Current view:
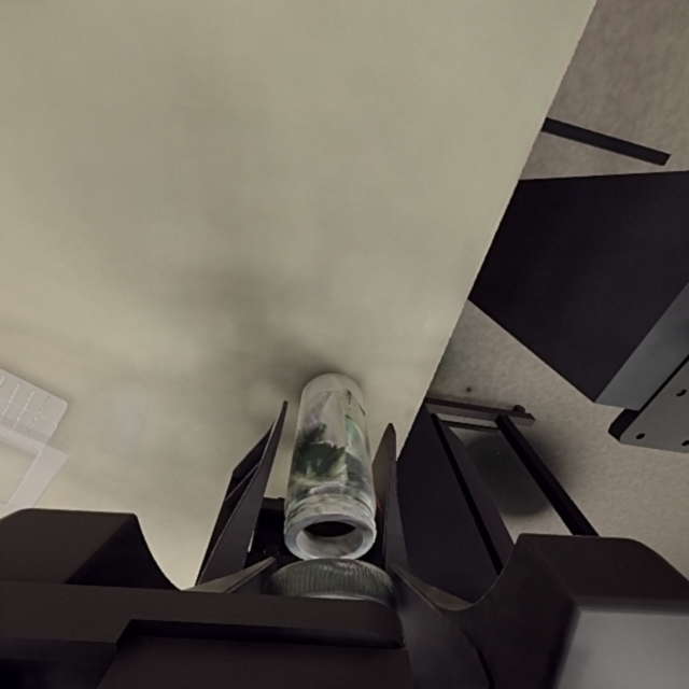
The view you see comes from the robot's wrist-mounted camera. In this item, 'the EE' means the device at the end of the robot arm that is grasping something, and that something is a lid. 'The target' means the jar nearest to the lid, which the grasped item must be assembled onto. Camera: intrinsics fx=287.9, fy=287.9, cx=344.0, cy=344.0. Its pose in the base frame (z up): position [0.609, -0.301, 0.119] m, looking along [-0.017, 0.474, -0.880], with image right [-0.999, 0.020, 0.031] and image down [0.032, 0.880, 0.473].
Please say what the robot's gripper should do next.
Shift the lid 9 mm away from the viewer. Then push it straight on.

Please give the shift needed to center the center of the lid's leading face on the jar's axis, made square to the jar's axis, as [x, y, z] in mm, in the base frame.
[0.7, 9.0, 0.0]

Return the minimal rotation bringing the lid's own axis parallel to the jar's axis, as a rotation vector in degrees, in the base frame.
[1, -1, 0]

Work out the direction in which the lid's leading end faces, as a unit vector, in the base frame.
[-0.01, -0.02, -1.00]

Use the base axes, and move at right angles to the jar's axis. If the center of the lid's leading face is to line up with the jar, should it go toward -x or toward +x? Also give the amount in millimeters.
1 mm +x
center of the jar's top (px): (329, 540)
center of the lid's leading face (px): (329, 589)
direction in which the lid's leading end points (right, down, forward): [-0.02, -0.49, 0.87]

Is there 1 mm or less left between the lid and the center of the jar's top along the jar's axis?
no
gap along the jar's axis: 23 mm
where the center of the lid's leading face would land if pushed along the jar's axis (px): (330, 530)
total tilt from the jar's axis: 1.1°
